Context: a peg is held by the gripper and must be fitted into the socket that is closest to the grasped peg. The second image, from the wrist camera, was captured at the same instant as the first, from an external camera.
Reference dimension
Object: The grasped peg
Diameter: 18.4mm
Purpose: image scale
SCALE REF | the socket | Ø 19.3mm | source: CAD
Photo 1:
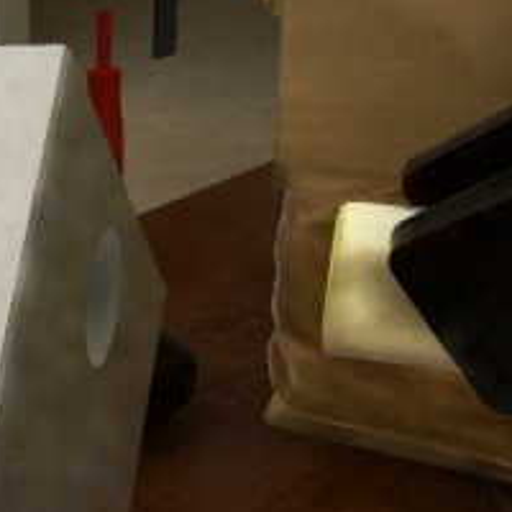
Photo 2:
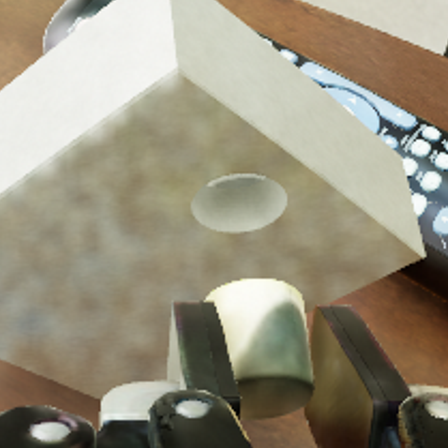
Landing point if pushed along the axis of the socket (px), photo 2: [236, 183]
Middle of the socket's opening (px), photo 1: [104, 297]
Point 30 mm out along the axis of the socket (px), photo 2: [255, 333]
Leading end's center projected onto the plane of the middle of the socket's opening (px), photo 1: [102, 257]
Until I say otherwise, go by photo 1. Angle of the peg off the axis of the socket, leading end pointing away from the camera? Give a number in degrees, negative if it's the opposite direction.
-1
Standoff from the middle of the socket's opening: 27.3 mm
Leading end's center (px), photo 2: [251, 302]
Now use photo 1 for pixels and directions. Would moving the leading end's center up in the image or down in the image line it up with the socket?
Down
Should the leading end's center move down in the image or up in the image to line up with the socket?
Down
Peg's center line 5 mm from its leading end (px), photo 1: [375, 282]
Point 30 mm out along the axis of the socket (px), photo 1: [349, 323]
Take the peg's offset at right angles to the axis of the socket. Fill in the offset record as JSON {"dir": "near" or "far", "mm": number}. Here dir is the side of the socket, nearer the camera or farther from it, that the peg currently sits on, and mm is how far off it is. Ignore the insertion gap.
{"dir": "near", "mm": 3.9}
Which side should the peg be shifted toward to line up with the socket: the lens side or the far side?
the far side
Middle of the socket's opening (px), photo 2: [239, 204]
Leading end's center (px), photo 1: [329, 277]
